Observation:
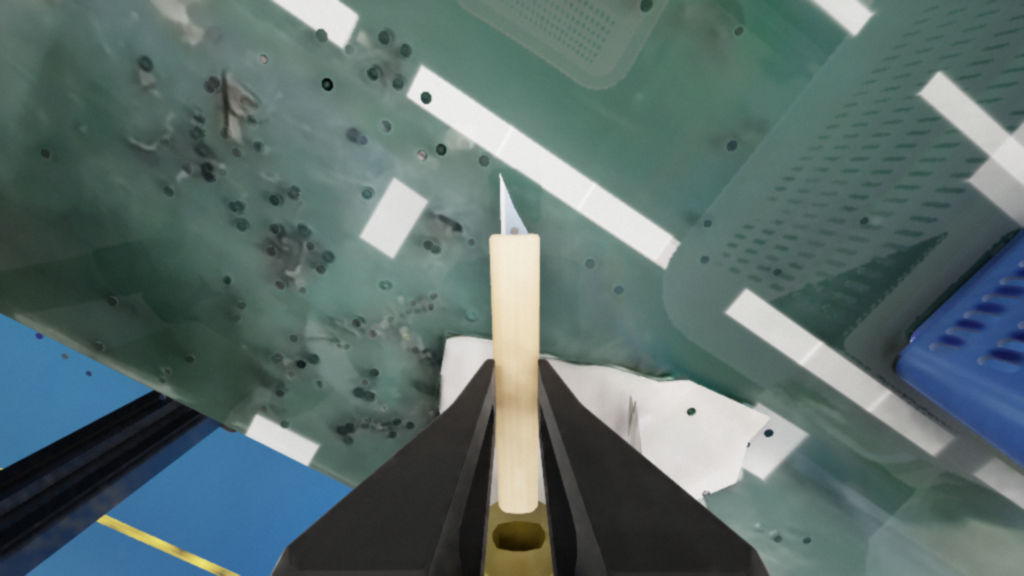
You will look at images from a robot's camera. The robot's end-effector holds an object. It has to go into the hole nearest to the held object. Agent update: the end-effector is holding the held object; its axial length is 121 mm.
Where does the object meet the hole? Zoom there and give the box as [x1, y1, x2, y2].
[410, 336, 650, 576]
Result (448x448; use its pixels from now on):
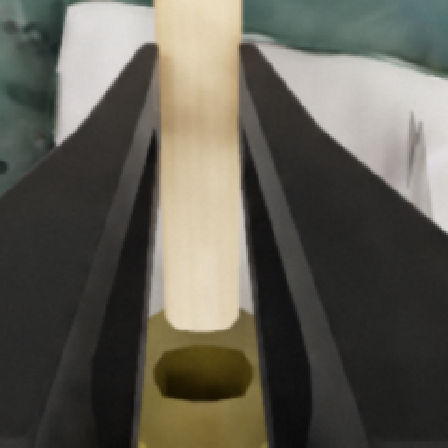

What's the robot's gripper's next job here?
It's lined up and straight, so push it straight in.

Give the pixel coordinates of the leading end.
[202, 320]

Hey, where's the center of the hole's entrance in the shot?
[203, 372]

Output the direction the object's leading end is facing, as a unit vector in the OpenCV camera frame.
[0.02, 0.97, 0.25]

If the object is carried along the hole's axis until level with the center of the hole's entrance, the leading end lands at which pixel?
[203, 365]
